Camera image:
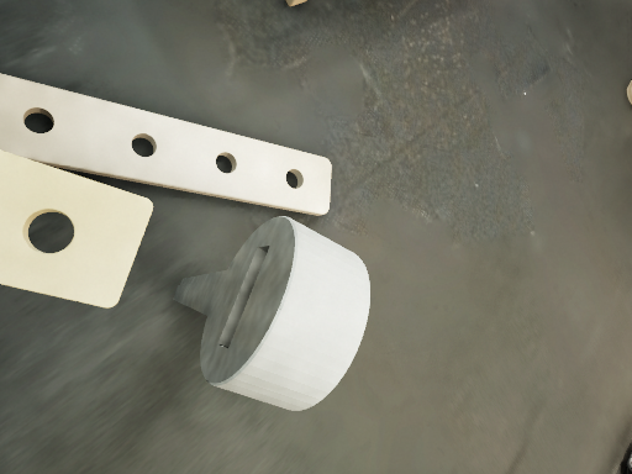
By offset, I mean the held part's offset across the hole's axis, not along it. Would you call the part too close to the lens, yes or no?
Yes

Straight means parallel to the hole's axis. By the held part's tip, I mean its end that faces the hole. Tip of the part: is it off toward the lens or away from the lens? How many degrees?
Toward the lens, 5°

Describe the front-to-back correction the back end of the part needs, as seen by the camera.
Leaning toward the camera

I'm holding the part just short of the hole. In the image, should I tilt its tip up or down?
Down

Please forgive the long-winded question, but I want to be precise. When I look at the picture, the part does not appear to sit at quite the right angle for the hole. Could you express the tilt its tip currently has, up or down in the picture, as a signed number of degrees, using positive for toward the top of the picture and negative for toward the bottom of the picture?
+8°

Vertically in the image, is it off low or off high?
Low

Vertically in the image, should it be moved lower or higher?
Higher

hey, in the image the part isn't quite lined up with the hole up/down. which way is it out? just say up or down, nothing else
down
